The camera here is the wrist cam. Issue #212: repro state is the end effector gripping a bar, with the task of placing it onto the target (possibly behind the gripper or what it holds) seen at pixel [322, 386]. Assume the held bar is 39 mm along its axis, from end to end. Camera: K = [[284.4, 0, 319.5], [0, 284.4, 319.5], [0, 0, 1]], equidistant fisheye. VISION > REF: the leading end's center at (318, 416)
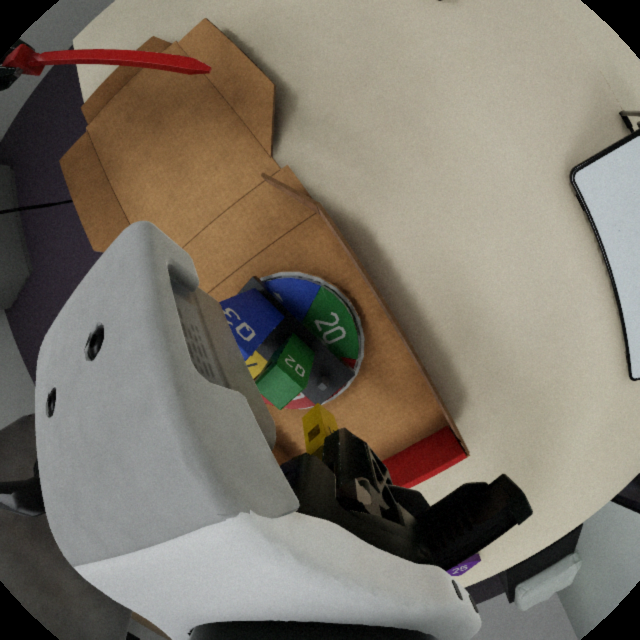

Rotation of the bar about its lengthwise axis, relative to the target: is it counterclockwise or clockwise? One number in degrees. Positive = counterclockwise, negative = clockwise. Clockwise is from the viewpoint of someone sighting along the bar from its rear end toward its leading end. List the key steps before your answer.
Across its leading end, its midline runs from (310, 424) to (326, 409)
Matched to the target, that would run from (310, 424) to (326, 409)
So it's rolled about 0°
=> 0
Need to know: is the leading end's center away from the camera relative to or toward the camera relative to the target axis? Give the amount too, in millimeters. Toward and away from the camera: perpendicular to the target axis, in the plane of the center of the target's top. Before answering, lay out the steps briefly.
Leading end at (318, 416), target at (322, 386)
Gap along the axis ≈ 35.7 mm
Pushed straight on, it lands at (321, 390)
Its miss has a component of 3.5 px away from the camera
Scale that way ≈ 1.24 px/mm
Offset = 3.5 / 1.24 = 2.8 mm
=> 2.8 mm away
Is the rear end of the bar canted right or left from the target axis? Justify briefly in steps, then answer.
Leading end at (318, 416)
20 mm back along its center line: (322, 434)
If it were straight, that would be at (315, 436)
The difference has a component of 6.5 px right
At about 1.85 px/mm, that's 6.5 / 1.85 = 3.5 mm
Its rear end leans asin(3.5 / 20) = 10° that way, so its leading end points left
=> Right
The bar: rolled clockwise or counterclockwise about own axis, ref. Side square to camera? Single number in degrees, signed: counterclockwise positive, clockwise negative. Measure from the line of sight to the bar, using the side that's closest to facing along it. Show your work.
Across its leading end, its midline runs from (310, 424) to (326, 409)
Square to the camera, that would run from (306, 419) to (329, 414)
So it's rolled about 35° counterclockwise
=> 35
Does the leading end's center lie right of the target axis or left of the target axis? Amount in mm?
0.0 mm
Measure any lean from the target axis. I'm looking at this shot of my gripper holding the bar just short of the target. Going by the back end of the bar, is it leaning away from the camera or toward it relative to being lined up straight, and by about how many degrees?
Toward the camera, 5°
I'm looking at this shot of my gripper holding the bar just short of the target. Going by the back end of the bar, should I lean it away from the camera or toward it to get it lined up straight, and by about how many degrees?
Away from the camera, 5°
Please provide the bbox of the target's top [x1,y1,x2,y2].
[316, 381, 328, 392]
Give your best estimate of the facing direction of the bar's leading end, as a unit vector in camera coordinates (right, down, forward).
[-0.12, -0.17, 0.98]
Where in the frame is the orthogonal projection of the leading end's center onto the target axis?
(318, 412)
